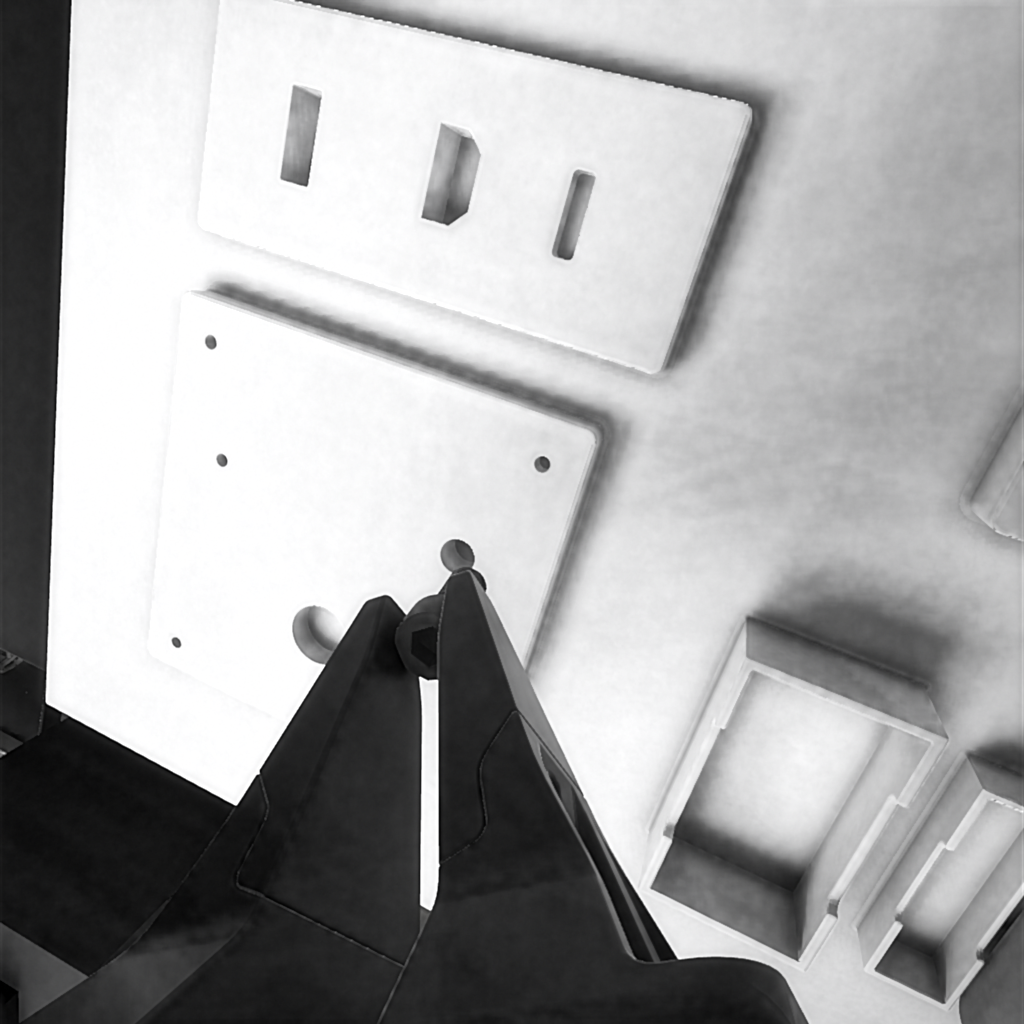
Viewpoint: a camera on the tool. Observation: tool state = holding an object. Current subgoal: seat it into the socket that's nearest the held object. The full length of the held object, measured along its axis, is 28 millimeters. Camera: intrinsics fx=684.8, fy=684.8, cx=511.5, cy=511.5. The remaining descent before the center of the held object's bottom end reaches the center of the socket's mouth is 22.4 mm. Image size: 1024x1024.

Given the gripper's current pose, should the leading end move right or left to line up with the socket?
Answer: Left

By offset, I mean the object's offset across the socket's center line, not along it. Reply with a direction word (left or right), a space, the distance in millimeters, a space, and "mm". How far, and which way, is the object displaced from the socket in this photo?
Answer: right 11.7 mm
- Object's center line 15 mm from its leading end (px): (449, 614)
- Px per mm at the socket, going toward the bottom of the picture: 3.9
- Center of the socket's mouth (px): (457, 556)

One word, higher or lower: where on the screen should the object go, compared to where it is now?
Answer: lower

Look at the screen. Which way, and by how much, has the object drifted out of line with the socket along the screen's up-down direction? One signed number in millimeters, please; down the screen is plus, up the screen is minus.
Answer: -2.8 mm
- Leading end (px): (467, 584)
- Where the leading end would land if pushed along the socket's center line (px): (503, 551)

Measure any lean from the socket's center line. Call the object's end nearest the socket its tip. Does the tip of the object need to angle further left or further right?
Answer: Further right

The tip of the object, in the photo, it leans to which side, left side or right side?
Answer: left
